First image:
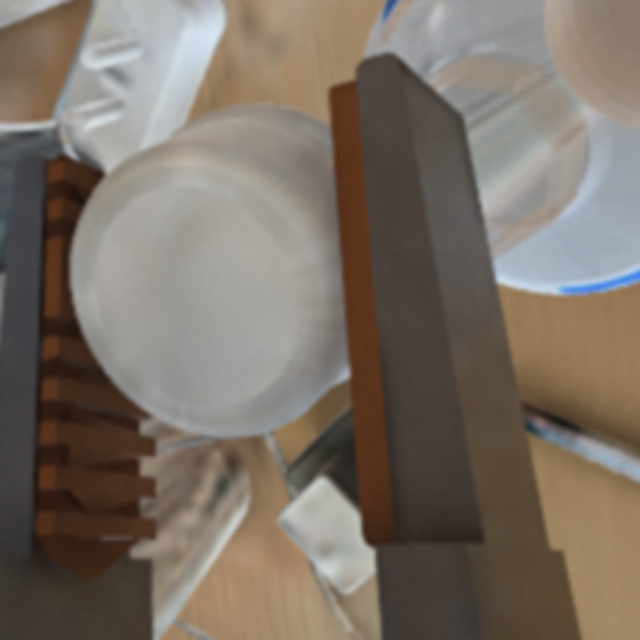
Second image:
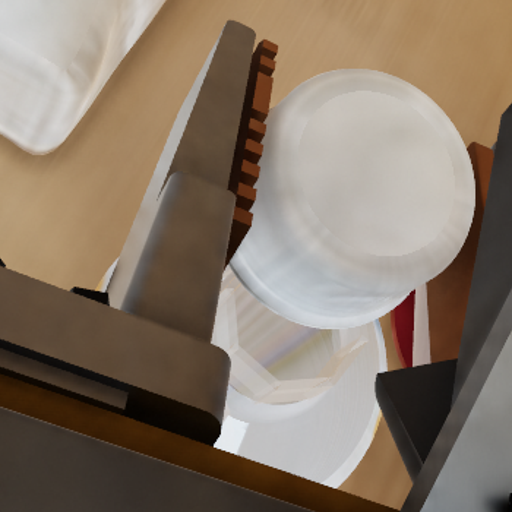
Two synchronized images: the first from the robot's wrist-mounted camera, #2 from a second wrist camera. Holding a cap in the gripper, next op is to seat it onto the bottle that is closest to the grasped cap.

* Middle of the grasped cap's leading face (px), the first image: [266, 248]
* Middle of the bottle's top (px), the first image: [464, 167]
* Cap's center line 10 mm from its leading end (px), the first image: [225, 275]
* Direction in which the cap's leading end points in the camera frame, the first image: [0.49, -0.18, 0.85]
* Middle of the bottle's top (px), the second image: [297, 315]
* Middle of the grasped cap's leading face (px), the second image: [322, 213]
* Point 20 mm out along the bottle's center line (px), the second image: [338, 282]
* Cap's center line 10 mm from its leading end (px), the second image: [354, 189]
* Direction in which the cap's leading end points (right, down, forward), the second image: [-0.45, 0.38, 0.81]
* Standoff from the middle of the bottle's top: 36.6 mm
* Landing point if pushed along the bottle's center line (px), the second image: [250, 285]
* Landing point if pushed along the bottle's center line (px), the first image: [396, 166]
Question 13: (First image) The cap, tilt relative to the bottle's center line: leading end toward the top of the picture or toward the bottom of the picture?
Down
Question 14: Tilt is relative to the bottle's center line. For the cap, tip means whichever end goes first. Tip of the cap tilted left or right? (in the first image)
Left
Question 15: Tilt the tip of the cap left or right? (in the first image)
Right
